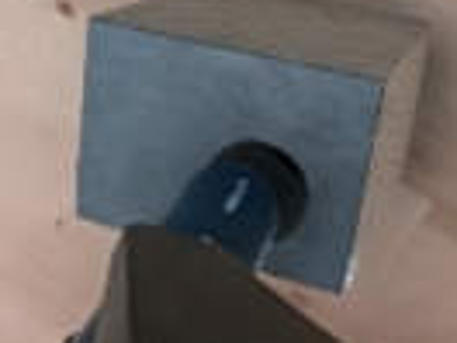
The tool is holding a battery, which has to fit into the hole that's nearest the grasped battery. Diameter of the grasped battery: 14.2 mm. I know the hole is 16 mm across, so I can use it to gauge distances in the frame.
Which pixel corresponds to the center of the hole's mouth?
[255, 193]

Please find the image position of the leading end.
[230, 207]

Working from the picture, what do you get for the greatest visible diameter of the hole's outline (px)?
112 px

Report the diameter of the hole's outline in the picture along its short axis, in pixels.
98 px

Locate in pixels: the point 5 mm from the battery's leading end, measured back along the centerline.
[221, 223]

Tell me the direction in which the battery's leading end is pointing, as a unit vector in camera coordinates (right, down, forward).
[0.23, -0.30, 0.93]

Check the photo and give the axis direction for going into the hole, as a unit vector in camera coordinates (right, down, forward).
[0.33, -0.22, 0.92]

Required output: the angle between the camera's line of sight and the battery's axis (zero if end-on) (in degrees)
30 degrees

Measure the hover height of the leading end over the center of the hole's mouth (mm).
3.6 mm

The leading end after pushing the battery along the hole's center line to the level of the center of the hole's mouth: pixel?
[239, 198]

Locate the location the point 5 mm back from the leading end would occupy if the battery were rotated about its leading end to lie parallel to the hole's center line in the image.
[217, 220]

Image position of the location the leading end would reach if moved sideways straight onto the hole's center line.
[247, 202]

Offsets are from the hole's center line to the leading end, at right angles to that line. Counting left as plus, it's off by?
2.4 mm

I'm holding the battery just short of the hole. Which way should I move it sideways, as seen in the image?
Right.

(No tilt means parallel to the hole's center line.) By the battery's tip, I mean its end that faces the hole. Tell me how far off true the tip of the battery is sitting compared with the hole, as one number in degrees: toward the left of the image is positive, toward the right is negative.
6°

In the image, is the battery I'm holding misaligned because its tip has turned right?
No
